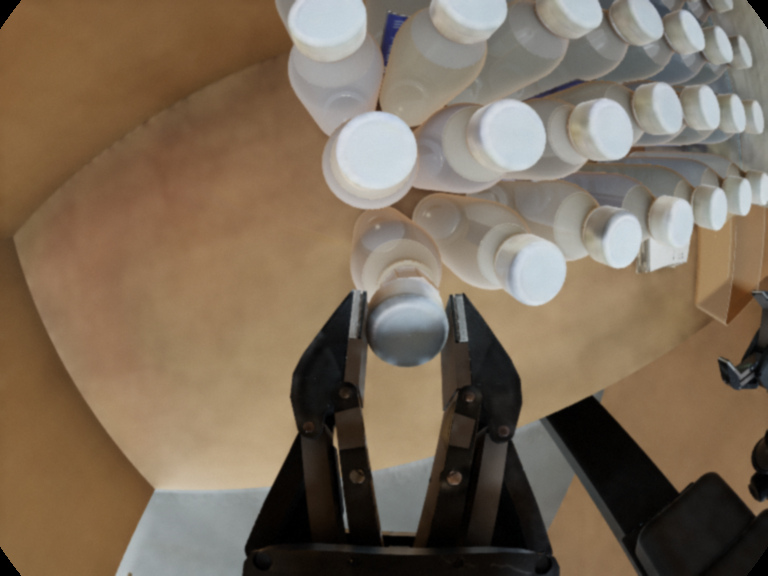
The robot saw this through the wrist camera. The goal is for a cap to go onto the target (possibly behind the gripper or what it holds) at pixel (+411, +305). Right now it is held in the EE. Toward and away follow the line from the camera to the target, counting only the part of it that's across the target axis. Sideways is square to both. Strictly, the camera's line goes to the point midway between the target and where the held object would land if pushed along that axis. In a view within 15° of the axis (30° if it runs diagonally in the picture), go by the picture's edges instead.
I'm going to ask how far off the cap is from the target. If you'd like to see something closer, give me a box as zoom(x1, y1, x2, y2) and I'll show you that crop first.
zoom(340, 250, 490, 400)
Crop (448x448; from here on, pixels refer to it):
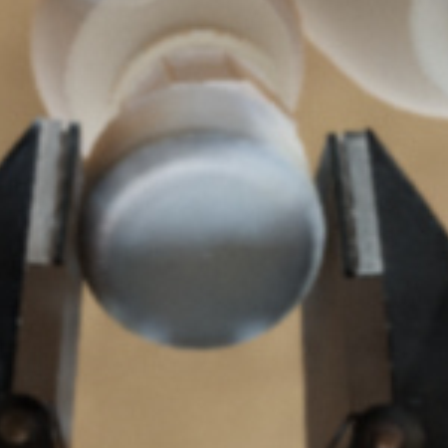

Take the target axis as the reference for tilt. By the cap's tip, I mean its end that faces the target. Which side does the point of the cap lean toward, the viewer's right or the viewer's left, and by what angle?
The viewer's right, 6°

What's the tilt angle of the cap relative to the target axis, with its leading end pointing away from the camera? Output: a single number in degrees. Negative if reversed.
-1

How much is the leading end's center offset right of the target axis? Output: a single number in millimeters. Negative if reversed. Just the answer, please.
-4

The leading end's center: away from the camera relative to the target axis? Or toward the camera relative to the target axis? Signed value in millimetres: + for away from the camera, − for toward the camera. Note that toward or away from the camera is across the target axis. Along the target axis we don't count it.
1

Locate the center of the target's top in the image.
[212, 164]

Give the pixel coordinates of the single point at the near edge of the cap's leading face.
[156, 89]

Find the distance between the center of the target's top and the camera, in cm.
13.9 cm

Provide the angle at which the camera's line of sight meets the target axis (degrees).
24°

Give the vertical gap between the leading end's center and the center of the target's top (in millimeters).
5 mm

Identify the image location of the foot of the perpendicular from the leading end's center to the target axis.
[217, 176]

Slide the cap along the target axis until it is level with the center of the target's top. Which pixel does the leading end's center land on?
[191, 178]

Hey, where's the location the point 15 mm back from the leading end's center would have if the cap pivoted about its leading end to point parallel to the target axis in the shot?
[212, 237]
